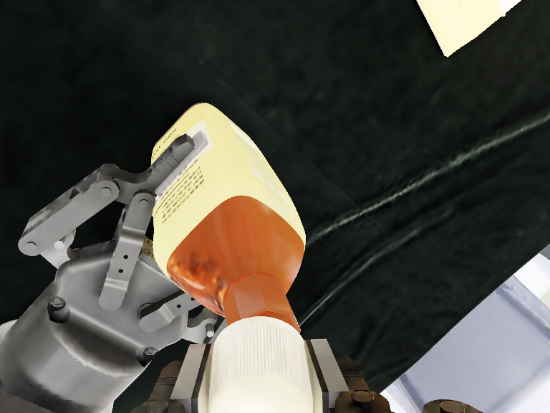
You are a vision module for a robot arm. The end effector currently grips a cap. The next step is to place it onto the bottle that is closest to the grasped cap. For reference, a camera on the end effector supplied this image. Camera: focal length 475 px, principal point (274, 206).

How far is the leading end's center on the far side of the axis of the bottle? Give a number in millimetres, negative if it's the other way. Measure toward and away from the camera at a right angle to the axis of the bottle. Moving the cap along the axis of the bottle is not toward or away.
-2
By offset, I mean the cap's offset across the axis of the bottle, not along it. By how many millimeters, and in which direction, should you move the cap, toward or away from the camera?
2 mm away from the camera
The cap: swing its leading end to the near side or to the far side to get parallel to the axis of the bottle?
near side
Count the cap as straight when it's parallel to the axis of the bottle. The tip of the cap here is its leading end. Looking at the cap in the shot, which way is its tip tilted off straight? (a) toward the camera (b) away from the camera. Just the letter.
b
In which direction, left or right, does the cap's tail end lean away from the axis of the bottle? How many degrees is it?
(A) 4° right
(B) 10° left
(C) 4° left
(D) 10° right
B
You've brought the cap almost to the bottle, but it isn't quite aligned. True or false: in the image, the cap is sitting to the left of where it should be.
True
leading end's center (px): (260, 353)
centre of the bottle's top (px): (266, 336)
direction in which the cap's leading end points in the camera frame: [-0.05, -0.39, 0.92]
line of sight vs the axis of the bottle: 43°
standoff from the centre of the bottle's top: 9 mm
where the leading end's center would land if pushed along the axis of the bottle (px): (254, 336)
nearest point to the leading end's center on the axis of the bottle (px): (272, 353)
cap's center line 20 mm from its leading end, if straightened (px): (275, 401)
